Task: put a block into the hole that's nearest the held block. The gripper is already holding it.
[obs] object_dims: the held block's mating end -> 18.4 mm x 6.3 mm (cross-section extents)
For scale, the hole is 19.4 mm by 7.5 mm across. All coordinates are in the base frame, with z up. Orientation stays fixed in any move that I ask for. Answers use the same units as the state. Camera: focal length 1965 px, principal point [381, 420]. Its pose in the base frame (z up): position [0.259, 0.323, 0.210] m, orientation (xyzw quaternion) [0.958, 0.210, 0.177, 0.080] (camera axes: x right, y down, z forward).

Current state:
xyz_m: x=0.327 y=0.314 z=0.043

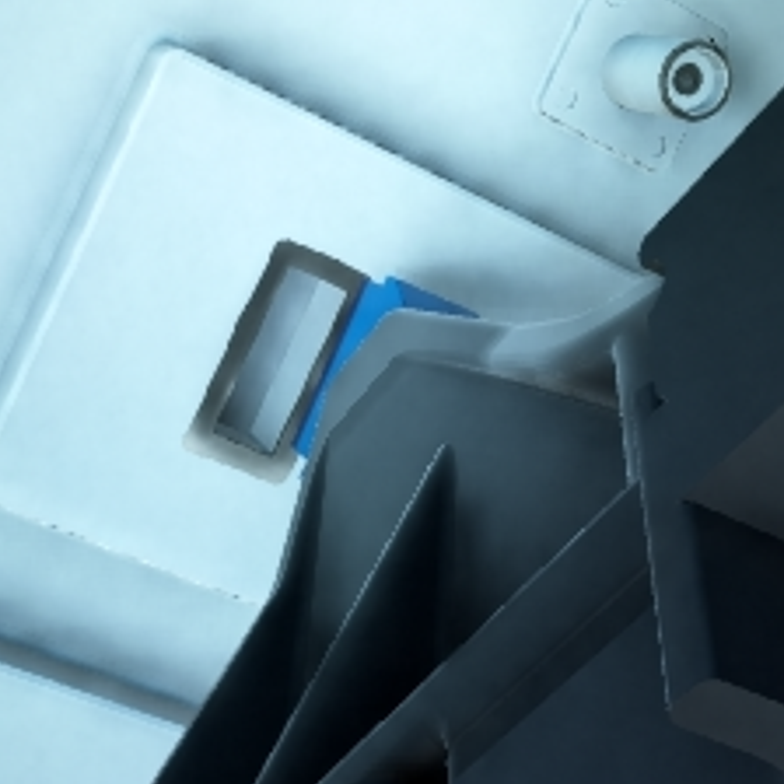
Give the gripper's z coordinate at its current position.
0.043 m
